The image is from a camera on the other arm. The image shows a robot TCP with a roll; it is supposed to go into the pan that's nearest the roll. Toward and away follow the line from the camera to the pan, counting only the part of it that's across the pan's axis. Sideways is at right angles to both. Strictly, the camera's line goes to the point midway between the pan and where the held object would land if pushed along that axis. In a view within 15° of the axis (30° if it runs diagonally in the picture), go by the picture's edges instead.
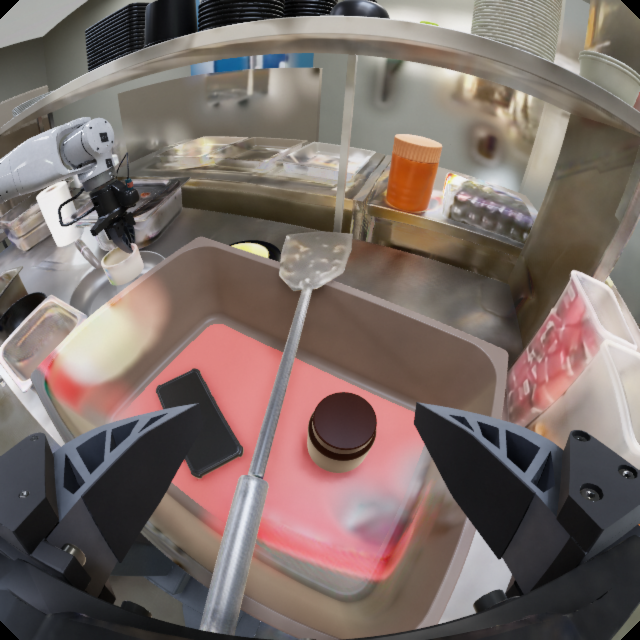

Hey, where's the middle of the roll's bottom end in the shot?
(126, 272)
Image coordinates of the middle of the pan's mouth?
(116, 283)
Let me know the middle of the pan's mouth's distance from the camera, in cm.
70.3 cm
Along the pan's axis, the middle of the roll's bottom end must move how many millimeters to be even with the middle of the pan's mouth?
Unclear at this size: roughly 0 to 18 mm. A closer look would settle it.
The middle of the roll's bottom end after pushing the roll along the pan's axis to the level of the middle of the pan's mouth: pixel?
(127, 274)
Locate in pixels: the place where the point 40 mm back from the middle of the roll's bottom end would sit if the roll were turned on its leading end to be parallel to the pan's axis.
(120, 257)
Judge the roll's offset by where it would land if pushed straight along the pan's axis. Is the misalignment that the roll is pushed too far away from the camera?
Yes
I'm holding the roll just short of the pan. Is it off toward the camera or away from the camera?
It's off away from the camera.
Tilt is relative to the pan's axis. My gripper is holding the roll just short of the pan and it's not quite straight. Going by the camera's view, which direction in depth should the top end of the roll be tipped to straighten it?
Toward the camera
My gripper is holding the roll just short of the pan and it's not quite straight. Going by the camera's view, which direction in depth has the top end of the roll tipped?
Away from the camera
